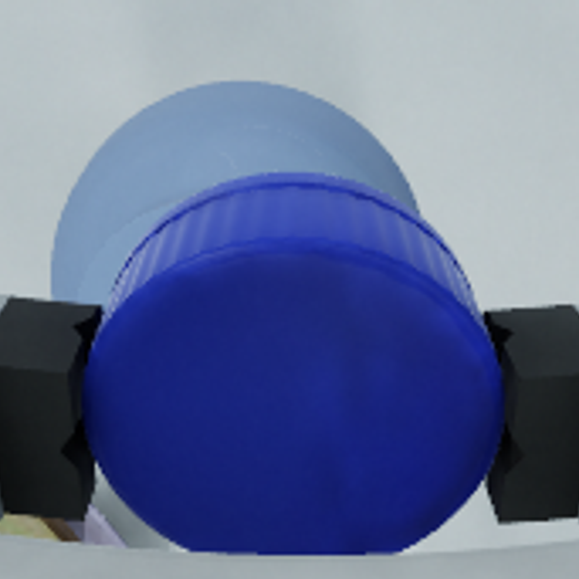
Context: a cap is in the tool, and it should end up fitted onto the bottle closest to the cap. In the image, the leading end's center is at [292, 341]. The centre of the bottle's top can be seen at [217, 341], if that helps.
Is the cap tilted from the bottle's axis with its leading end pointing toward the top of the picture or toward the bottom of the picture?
Up
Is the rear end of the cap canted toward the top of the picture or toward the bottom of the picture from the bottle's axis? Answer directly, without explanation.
Down
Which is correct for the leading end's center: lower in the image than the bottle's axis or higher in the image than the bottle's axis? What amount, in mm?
Higher, 2 mm
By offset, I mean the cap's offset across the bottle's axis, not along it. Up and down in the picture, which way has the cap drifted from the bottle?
Up
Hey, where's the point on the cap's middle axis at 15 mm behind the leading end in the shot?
[292, 416]
